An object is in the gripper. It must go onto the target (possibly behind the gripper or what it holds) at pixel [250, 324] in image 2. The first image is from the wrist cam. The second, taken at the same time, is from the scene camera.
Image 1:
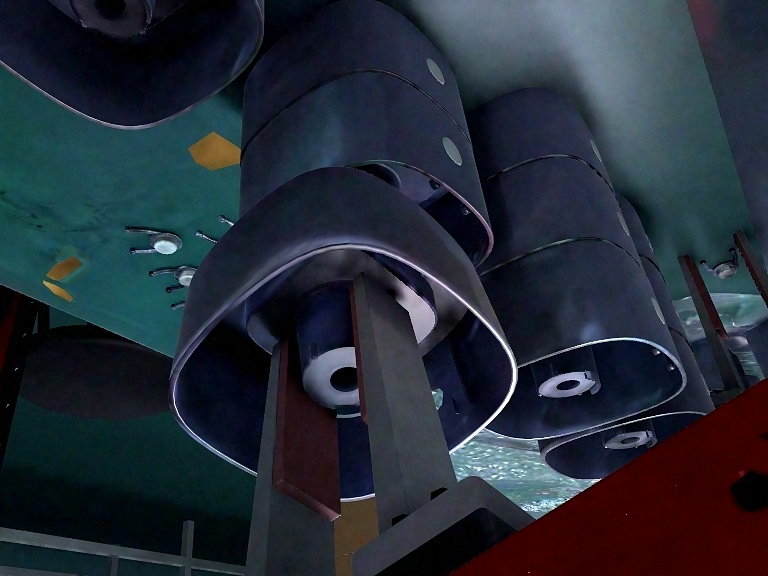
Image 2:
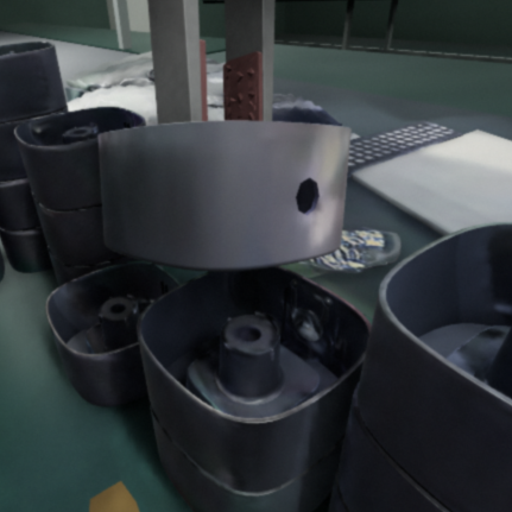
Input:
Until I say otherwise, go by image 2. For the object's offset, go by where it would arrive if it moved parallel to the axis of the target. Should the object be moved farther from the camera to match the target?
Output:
No
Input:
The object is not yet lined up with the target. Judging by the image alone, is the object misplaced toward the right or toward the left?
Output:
Toward the left
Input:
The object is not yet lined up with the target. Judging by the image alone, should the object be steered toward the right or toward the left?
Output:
Toward the right
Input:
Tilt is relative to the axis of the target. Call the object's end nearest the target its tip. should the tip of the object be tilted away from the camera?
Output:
yes
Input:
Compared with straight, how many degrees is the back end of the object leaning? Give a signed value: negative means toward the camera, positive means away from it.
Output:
+21°
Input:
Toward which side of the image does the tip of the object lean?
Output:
Left
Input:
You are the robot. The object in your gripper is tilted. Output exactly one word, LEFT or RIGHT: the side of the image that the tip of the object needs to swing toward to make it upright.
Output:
RIGHT
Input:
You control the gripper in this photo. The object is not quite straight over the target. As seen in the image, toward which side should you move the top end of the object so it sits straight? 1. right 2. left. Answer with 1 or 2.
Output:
2
